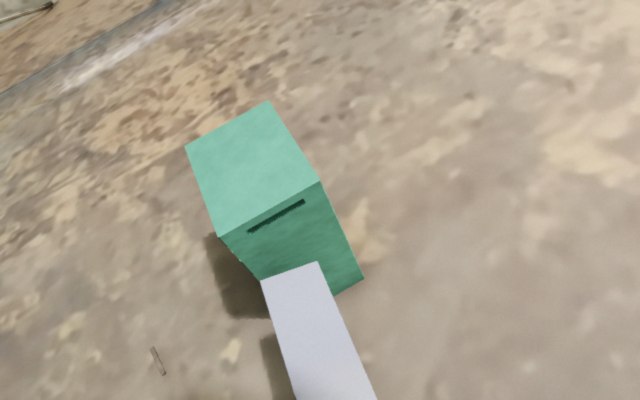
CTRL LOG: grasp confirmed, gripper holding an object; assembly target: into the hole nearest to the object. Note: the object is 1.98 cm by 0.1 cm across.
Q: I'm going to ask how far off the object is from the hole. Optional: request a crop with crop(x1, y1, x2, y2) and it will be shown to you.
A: crop(200, 140, 460, 400)
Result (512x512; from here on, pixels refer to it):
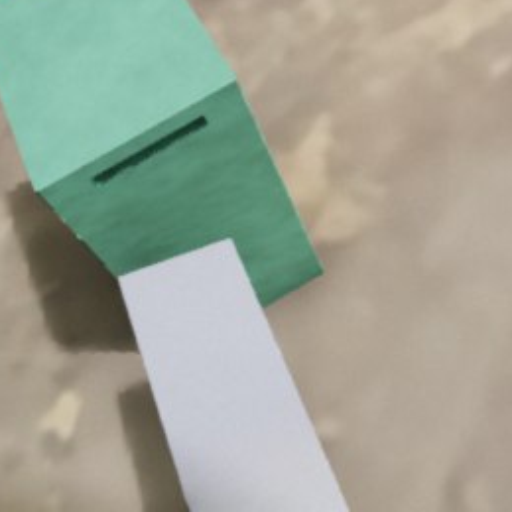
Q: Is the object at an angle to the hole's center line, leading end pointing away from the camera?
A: yes
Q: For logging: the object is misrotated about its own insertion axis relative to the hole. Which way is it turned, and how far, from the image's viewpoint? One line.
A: clockwise 13 degrees
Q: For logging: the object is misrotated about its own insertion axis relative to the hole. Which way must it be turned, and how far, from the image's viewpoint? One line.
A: counterclockwise 13 degrees
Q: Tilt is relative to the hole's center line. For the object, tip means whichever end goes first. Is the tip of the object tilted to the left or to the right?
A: The tip is tilted to the right.
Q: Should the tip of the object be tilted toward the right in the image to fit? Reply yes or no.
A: no
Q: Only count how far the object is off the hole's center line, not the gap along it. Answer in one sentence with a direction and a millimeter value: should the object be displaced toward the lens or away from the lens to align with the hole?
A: It should be displaced 10.4 mm toward the lens.
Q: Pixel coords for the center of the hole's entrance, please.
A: (149, 151)
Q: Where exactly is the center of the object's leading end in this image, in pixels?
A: (175, 258)
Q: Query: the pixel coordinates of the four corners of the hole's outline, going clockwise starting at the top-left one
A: (89, 179), (203, 114), (208, 124), (96, 188)
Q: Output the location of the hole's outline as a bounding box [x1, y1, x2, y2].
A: [89, 114, 208, 188]
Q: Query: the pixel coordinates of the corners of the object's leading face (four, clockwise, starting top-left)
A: (118, 276), (229, 237), (230, 241), (119, 280)
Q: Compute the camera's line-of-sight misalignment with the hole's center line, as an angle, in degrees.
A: 51 deg
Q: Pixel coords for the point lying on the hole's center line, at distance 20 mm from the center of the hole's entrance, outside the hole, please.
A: (195, 242)
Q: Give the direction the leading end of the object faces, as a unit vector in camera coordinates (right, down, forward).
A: [-0.34, -0.68, 0.65]
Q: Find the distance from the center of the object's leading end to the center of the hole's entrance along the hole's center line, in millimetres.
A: 14.5 mm
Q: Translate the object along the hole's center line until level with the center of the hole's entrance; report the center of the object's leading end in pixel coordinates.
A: (144, 195)
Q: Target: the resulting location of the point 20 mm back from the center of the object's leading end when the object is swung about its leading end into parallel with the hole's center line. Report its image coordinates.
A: (223, 360)
